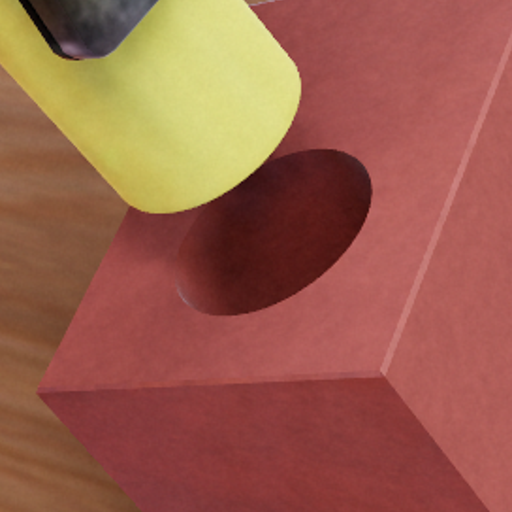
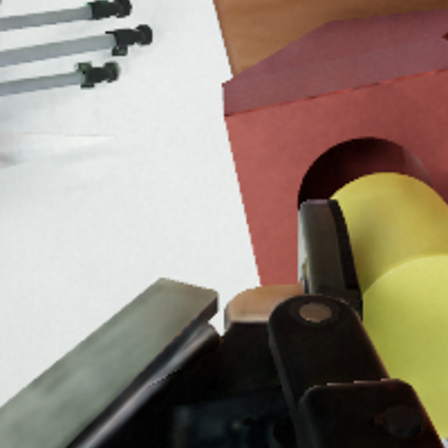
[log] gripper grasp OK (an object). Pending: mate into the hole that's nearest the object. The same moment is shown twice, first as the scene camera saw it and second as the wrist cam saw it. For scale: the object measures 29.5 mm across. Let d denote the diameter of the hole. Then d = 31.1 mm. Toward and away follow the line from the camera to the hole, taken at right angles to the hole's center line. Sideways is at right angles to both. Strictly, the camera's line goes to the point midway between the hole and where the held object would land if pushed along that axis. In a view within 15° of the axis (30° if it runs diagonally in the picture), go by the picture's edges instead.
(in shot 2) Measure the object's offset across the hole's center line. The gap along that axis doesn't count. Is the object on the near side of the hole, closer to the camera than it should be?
No
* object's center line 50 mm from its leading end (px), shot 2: (430, 326)
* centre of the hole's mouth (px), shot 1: (270, 230)
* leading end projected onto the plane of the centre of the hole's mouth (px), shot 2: (371, 214)
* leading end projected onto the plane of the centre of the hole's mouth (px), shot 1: (272, 215)

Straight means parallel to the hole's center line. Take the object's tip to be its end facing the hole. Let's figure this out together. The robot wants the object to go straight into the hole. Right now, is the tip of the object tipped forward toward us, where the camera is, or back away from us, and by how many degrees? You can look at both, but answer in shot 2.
Back away from us, 4.1 degrees.

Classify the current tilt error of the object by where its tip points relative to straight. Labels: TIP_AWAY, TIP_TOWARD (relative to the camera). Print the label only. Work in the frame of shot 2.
TIP_AWAY
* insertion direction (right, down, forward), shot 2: [0.03, -0.25, 0.97]
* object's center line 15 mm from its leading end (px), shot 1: (145, 58)
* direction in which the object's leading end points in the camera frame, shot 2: [0.05, -0.18, 0.98]
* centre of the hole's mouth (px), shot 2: (365, 203)
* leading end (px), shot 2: (384, 240)
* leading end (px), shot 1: (206, 129)
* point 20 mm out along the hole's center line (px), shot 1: (194, 132)
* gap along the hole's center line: 18 mm
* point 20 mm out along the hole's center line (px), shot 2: (380, 232)

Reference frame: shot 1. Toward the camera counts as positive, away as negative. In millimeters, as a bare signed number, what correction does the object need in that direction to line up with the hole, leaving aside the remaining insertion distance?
3
